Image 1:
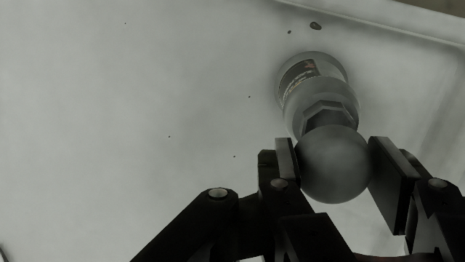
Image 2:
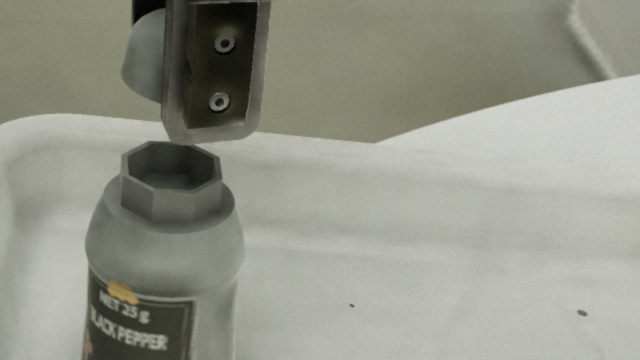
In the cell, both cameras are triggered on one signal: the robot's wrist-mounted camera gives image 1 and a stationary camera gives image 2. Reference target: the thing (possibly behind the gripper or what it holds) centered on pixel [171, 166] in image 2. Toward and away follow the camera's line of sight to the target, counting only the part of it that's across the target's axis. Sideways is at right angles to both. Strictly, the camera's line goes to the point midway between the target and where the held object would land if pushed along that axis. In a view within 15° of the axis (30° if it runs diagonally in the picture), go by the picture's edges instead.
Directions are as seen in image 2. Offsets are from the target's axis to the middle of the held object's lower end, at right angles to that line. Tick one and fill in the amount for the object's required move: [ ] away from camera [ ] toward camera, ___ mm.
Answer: Away from camera, 2.7 mm
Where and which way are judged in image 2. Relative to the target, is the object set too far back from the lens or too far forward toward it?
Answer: Too far forward toward the lens, 2.7 mm.
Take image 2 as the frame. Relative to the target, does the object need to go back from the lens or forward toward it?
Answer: Back from the lens, 2.7 mm.
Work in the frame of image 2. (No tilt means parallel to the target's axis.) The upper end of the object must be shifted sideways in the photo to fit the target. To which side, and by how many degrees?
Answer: Left, 2°
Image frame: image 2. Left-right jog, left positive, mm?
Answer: 2.4 mm
